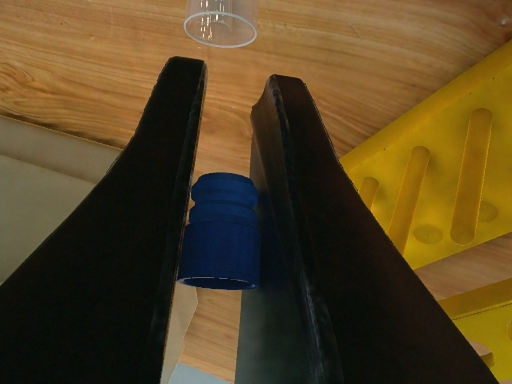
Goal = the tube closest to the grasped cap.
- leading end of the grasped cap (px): (225,182)
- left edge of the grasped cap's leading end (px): (192,179)
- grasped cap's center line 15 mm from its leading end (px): (219,272)
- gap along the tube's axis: 24.3 mm
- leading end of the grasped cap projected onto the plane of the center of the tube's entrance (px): (237,44)

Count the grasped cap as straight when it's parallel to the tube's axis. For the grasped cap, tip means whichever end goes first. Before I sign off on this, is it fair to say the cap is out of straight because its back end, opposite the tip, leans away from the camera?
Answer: No

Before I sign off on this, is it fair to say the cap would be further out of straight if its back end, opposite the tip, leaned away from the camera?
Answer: No

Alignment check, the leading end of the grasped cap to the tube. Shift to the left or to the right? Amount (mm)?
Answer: left, 3.0 mm

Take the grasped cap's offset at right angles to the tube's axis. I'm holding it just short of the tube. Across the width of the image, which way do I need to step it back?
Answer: To the left.

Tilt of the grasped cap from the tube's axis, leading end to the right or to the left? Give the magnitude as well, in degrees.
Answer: 0°

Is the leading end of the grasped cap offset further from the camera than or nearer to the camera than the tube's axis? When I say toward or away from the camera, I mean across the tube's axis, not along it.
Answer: further
